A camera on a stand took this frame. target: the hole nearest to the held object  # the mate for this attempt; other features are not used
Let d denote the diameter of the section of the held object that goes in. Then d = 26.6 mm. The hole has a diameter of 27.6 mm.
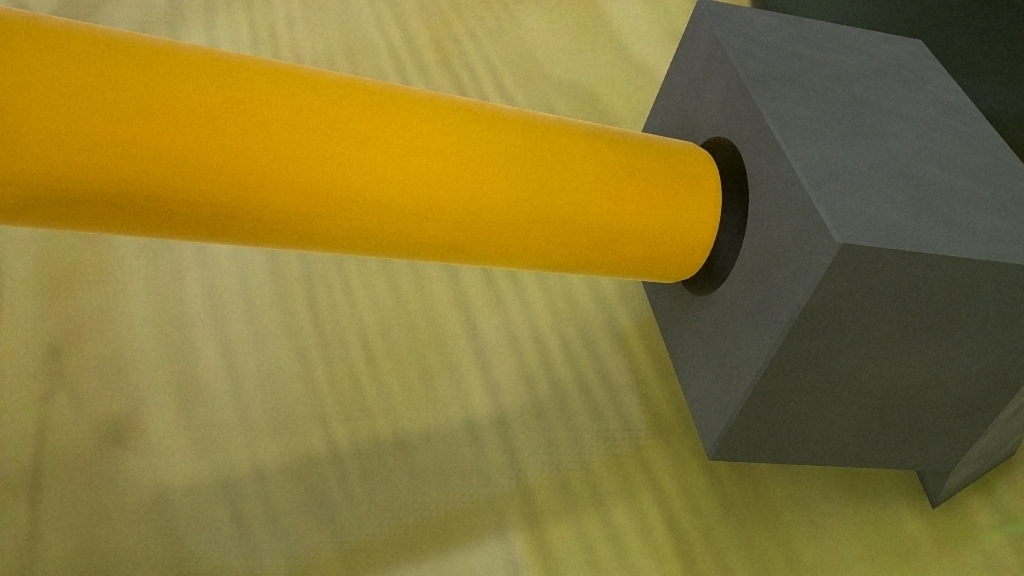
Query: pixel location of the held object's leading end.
[691, 214]
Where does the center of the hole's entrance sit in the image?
[707, 216]
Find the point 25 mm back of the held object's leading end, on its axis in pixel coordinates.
[558, 195]
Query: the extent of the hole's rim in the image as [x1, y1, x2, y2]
[670, 136, 748, 296]
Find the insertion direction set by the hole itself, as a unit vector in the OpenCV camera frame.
[0.95, 0.09, 0.31]
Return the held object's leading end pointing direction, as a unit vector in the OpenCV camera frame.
[0.94, 0.10, 0.33]
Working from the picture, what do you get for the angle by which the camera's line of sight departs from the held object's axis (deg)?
62
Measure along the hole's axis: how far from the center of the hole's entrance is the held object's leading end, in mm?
1.7 mm
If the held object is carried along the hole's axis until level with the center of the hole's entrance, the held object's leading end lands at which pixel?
[700, 215]
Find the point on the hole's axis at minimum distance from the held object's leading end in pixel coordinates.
[698, 215]
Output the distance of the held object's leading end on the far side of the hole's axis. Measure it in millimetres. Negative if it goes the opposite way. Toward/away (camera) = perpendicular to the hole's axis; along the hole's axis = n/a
2.5
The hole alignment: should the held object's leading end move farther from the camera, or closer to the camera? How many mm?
2.5 mm closer
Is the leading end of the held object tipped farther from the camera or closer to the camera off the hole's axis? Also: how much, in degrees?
1° farther
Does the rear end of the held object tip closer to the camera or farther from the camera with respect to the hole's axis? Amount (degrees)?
1° closer
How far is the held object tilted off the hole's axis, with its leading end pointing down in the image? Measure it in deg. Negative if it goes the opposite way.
1
